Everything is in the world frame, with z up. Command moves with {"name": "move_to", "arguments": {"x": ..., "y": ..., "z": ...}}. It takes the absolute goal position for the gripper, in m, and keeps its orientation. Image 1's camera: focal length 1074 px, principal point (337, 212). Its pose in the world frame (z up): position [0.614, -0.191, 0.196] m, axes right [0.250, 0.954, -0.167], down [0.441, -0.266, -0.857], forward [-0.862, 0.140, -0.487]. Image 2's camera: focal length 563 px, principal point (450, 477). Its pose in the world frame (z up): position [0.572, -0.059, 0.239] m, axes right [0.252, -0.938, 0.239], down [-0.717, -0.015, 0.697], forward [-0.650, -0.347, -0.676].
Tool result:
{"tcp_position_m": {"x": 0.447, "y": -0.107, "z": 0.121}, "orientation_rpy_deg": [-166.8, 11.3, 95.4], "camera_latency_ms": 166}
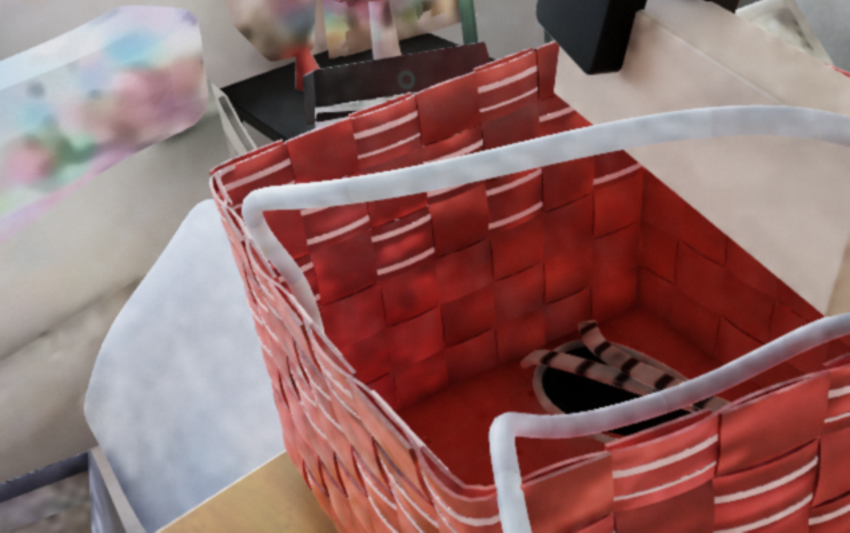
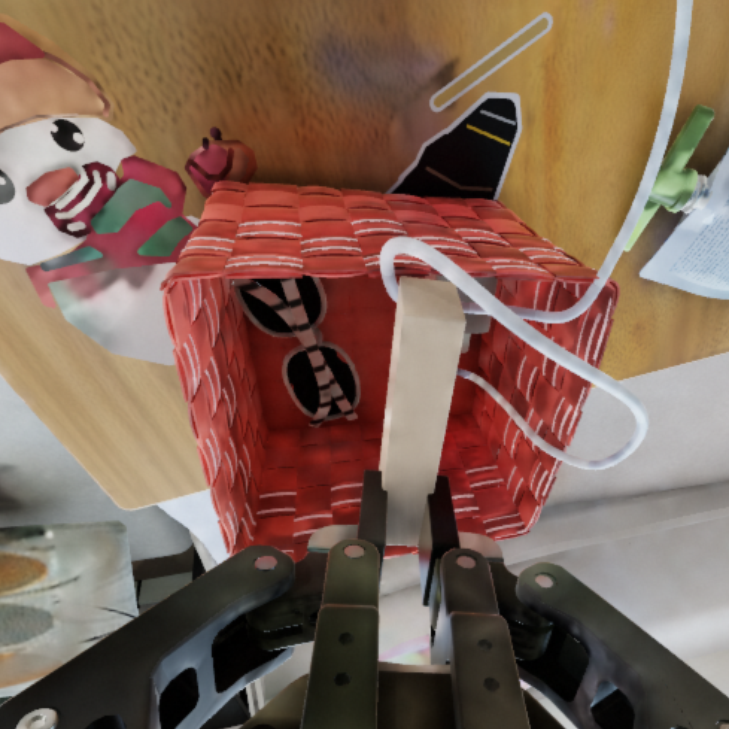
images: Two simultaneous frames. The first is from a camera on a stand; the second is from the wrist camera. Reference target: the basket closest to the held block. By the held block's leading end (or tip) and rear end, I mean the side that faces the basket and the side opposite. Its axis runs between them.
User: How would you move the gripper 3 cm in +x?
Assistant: {"name": "move_to", "arguments": {"x": 0.477, "y": -0.107, "z": 0.121}}

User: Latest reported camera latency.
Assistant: 166 ms
